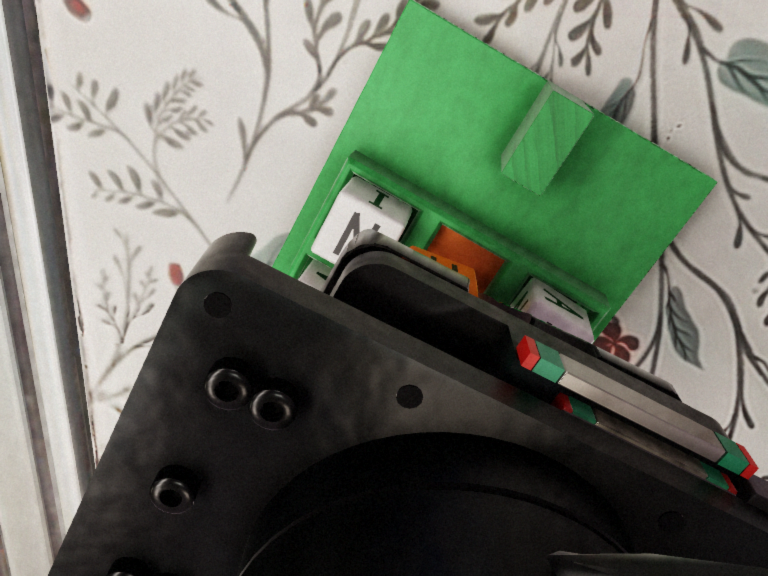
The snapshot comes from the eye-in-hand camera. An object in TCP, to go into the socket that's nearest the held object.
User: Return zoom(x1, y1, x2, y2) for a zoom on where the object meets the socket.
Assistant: zoom(290, 130, 580, 420)
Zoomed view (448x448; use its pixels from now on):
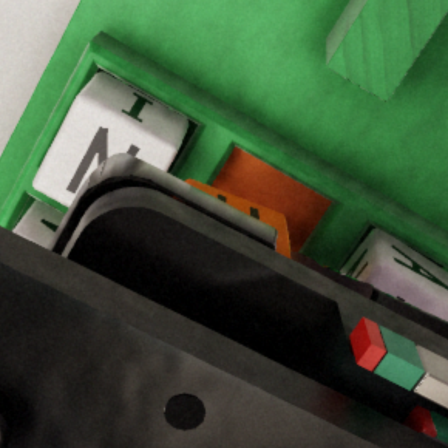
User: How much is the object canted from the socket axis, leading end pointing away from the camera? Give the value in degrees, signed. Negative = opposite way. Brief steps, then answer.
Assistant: If it were straight, the object would be seen about 22° from end-on
It's seen about 26° from end-on
Its rear end leans 26 - 22 = 4° further from the camera, so its leading end points nearer to the camera
=> -4
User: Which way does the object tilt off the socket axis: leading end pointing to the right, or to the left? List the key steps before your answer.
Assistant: Leading end at (215, 240)
10 mm back along its center line: (216, 264)
If it were straight, that would be at (210, 260)
The difference has a component of 6.4 px to the right
At about 5.69 px/mm, that's 6.4 / 5.69 = 1.1 mm
Its rear end leans asin(1.1 / 10) = 6° that way, so its leading end points to the left
=> left
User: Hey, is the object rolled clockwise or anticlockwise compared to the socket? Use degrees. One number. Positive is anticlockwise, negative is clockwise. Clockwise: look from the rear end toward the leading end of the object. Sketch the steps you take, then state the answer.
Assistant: Across its leading end, its midline runs from (165, 221) to (265, 259)
Matched to the socket, that would run from (168, 216) to (262, 264)
So it's rolled about 7° anticlockwise
=> +7
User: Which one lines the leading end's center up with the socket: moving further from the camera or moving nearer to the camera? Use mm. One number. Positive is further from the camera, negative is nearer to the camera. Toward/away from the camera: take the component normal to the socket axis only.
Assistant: -1.7
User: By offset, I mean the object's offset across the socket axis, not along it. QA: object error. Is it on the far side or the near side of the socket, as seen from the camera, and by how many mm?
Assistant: Far side, 1.7 mm
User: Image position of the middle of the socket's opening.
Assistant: (255, 224)
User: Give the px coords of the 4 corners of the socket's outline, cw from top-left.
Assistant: (233, 142), (341, 205), (276, 302), (171, 242)
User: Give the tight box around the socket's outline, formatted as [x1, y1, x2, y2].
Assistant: [171, 142, 341, 302]
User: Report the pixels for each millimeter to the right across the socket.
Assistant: 5.3
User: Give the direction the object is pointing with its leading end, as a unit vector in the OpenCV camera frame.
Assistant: [0.05, -0.44, 0.90]
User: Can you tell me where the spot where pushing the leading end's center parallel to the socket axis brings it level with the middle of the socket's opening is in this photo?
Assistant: (219, 225)
